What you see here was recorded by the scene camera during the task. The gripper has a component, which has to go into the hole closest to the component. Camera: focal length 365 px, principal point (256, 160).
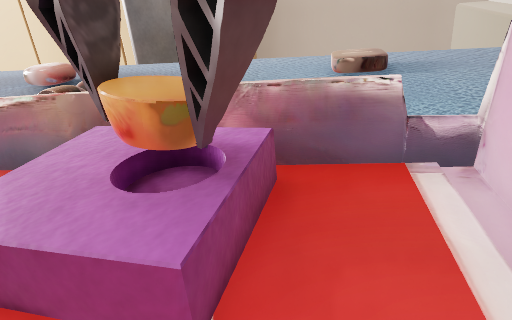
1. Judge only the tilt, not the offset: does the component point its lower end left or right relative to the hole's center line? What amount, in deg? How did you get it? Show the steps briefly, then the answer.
Lower end at (165, 134)
10 mm back along its center line: (164, 106)
If it were straight, that would be at (159, 106)
The difference has a component of 5.0 px right
At about 3.1 px/mm, that's 5.0 / 3.1 = 1.6 mm
Its rear end leans asin(1.6 / 10) = 9° that way, so its lower end points left
Answer: left, 9°
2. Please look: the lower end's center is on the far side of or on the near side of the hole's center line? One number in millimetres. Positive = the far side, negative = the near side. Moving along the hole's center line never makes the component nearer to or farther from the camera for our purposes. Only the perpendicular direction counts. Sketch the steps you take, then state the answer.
Lower end at (165, 134), hole at (169, 164)
Gap along the axis ≈ 9.3 mm
Pushed straight in, it lands at (170, 159)
Its miss has a component of 4.8 px to the far side
Scale that way ≈ 1.12 px/mm
Offset = 4.8 / 1.12 = 4.3 mm
Answer: 4.3
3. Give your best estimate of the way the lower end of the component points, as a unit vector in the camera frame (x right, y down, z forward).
[-0.07, 0.92, 0.38]
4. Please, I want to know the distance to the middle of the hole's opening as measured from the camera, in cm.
12.8 cm
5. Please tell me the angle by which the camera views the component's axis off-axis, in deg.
71°
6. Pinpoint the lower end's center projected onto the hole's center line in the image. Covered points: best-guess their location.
(163, 139)
